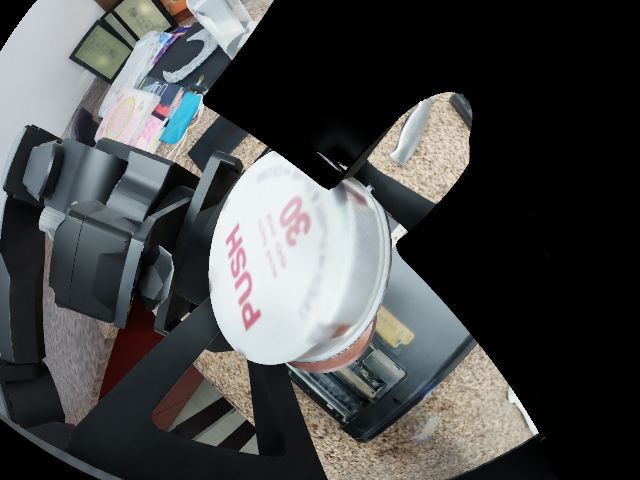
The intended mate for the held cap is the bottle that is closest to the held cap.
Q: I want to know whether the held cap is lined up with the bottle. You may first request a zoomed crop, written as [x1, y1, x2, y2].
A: [150, 30, 530, 410]
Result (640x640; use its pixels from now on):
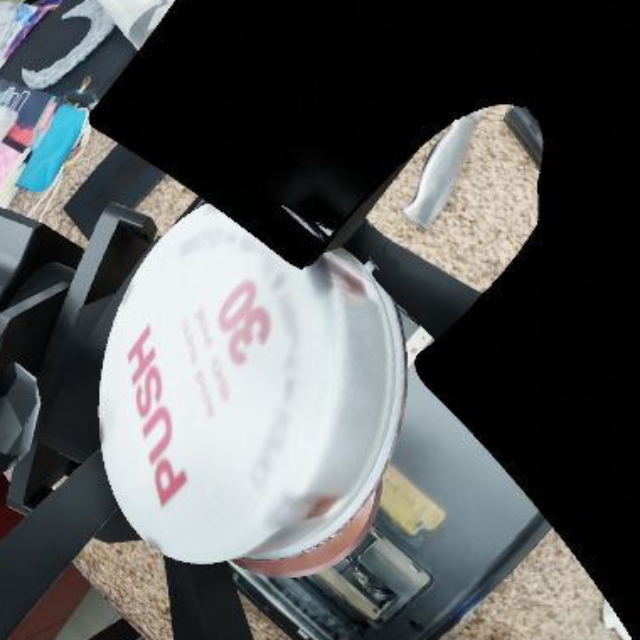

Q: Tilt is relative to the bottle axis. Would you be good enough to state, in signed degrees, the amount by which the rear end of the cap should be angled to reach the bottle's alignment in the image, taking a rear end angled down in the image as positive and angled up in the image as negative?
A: +12°

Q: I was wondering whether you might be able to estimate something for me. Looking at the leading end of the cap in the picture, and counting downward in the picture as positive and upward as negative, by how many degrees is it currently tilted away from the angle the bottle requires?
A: +12°

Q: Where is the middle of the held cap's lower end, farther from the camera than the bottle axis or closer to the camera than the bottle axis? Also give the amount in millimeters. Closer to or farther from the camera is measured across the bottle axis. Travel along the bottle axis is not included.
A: Closer, 8 mm

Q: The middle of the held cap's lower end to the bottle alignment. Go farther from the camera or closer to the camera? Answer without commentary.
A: Farther

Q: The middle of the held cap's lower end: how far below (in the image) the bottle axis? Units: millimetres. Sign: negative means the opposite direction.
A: -20

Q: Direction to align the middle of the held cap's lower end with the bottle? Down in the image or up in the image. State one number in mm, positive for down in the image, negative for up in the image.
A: 20

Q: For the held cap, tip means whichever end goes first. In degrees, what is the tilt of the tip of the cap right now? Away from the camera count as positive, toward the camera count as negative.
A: -24°

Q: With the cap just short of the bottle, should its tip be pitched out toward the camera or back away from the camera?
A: Back away from the camera
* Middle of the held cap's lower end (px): [247, 384]
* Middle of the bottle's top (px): [275, 480]
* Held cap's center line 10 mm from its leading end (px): [201, 375]
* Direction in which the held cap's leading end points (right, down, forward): [0.65, 0.20, 0.73]
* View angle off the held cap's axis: 47 deg
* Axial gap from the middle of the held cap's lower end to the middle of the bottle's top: 28 mm
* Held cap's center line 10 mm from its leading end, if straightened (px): [224, 381]
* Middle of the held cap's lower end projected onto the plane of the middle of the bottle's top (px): [287, 390]
